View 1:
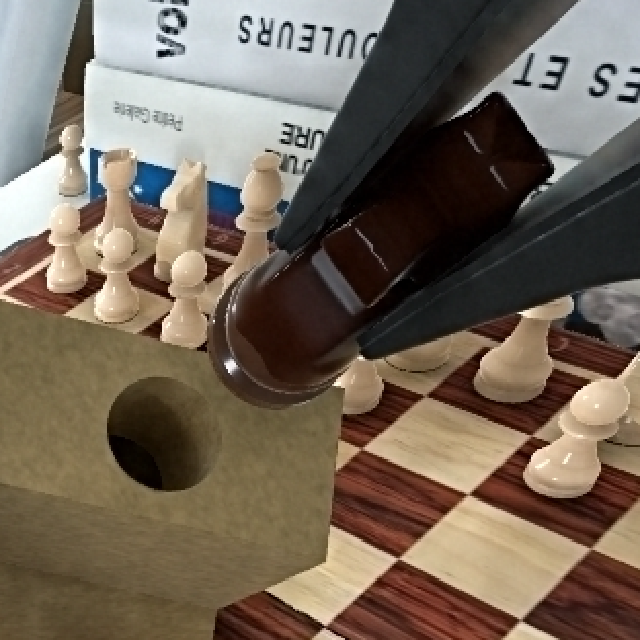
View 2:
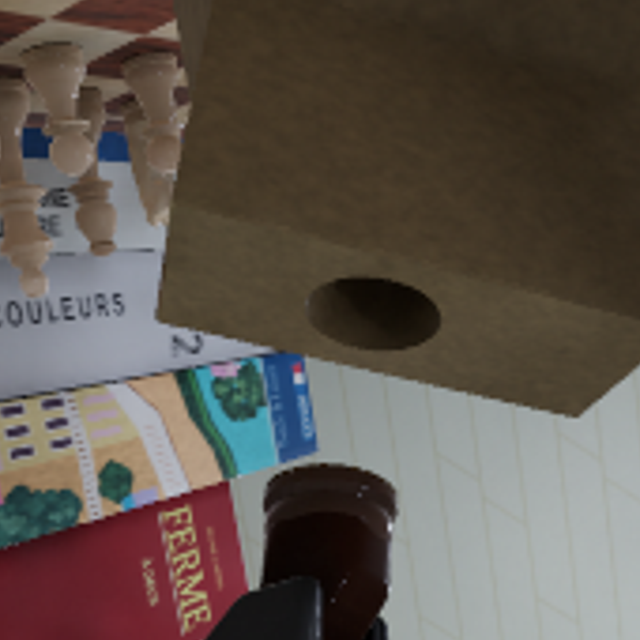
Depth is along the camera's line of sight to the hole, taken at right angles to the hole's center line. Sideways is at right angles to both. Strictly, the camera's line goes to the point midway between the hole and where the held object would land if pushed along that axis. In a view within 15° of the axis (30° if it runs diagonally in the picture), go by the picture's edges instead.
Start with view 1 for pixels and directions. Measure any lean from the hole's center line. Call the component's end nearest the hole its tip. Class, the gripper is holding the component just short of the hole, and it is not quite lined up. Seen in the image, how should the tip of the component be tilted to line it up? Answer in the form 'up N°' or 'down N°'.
down 2°
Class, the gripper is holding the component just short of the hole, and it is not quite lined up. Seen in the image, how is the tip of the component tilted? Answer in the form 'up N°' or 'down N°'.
up 2°
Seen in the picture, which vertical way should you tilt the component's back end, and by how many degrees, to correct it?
Up, 2°
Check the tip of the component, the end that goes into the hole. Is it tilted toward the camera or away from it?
Away from it
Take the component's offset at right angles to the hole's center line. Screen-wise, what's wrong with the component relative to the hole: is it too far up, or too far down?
It's too far down on the screen.
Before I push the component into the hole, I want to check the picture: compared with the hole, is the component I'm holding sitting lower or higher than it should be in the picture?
lower
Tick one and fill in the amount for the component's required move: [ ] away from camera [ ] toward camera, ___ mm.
Toward camera, 1.7 mm
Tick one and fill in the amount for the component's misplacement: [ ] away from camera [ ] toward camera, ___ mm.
Away from camera, 1.7 mm
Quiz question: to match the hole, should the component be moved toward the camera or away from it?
Toward it
